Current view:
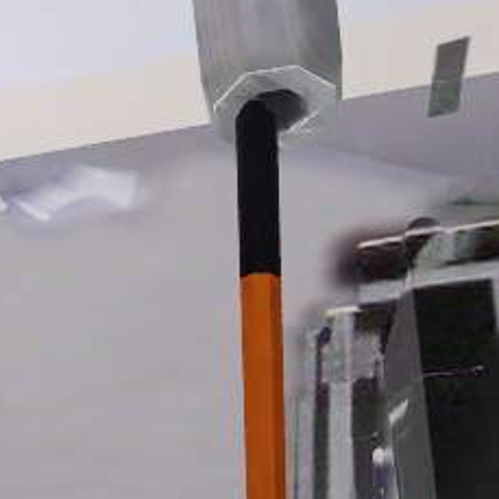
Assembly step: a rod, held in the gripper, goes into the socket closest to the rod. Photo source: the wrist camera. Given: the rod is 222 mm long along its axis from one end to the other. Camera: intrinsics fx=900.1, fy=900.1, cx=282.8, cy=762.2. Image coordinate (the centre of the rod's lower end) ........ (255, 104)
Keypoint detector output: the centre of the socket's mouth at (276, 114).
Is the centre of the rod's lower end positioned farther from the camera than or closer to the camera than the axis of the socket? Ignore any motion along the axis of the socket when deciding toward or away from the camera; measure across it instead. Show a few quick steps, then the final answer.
Leading end at (255, 104), socket at (276, 114)
Gap along the axis ≈ 2.3 mm
Pushed straight in, it lands at (254, 90)
Its miss has a component of 26.8 px closer to the camera
Scale that way ≈ 4.15 px/mm
Offset = 26.8 / 4.15 = 6.5 mm
=> closer
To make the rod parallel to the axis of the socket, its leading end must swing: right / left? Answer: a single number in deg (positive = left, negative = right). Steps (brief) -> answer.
Leading end at (255, 104)
50 mm back along its center line: (264, 418)
If it were straight, that would be at (287, 406)
The difference has a component of 25.6 px left
At about 5.85 px/mm, that's 25.6 / 5.85 = 4.4 mm
Its tail end leans asin(4.4 / 50) = 5° that way, so its leading end points right
=> 5
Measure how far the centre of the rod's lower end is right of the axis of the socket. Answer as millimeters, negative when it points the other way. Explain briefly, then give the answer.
Leading end at (255, 104), socket at (276, 114)
Gap along the axis ≈ 2.3 mm
Pushed straight in, it lands at (254, 90)
Its miss has a component of 19.4 px left
Scale that way ≈ 5.9 px/mm
Offset = 19.4 / 5.9 = 3.3 mm
=> -3.3
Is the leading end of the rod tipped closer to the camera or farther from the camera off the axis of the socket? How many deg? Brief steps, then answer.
If it were straight, the rod would be seen about 55° from end-on
It's seen about 62° from end-on
Its tail end leans 62 - 55 = 7° farther from the camera, so its leading end points closer to the camera
=> closer, 7°
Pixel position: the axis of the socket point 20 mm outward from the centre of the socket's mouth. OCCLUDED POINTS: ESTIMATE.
(288, 230)
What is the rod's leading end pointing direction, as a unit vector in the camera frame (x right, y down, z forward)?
[-0.02, -0.99, -0.14]
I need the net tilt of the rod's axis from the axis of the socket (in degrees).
8°
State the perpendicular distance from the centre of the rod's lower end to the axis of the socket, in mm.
7.2 mm
